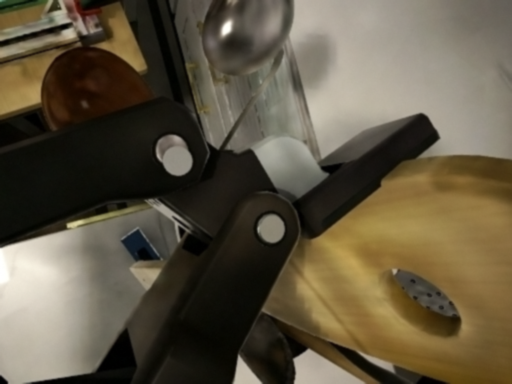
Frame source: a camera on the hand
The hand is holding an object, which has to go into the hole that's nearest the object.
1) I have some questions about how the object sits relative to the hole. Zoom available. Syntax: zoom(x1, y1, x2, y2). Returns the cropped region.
zoom(100, 220, 200, 320)
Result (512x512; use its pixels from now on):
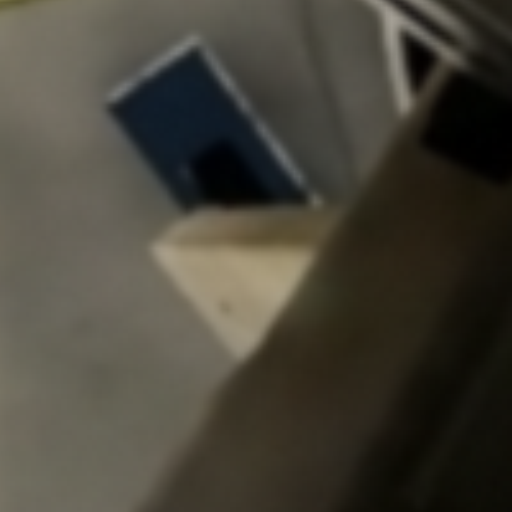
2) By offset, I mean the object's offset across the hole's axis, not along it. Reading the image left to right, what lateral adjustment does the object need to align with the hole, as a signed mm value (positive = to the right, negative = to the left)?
+5.4 mm
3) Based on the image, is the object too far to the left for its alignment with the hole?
Yes
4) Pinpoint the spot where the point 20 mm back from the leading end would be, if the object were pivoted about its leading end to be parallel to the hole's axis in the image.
[218, 309]
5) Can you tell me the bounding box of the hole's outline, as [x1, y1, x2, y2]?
[179, 134, 302, 271]
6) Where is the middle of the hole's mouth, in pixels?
[241, 203]
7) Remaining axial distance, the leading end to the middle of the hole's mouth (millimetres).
Can't tell exactly when looking along the axis: roughly 89 to 135 mm. A look from the side would help.
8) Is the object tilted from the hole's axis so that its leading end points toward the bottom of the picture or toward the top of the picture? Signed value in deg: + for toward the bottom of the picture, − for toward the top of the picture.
8
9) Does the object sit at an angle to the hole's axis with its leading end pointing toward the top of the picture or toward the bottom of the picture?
down
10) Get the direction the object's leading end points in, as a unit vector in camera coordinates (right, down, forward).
[-0.49, 0.18, 0.85]
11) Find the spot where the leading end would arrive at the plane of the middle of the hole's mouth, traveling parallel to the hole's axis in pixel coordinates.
[214, 199]
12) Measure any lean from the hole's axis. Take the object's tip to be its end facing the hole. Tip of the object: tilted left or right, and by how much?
Left by 13°
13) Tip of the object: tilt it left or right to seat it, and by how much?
Right by 13°
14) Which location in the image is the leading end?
[217, 288]
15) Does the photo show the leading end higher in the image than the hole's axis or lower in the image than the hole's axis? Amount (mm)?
1.0 mm higher
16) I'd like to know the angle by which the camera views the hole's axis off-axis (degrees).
6
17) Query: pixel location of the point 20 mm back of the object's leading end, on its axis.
[251, 288]
